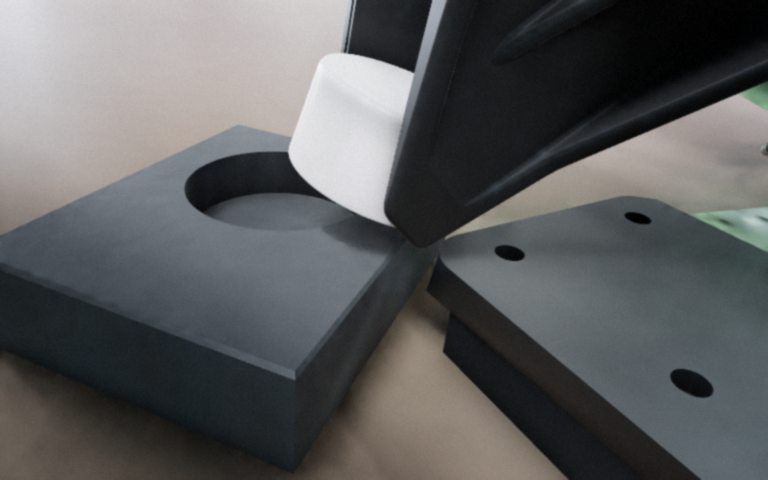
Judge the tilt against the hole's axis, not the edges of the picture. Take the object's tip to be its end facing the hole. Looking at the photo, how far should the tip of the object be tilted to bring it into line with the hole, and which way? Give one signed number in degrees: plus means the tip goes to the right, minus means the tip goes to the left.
16°
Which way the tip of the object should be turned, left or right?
It should be turned to the right.
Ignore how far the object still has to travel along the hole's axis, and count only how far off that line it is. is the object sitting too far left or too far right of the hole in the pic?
too far right
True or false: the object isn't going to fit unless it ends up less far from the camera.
False
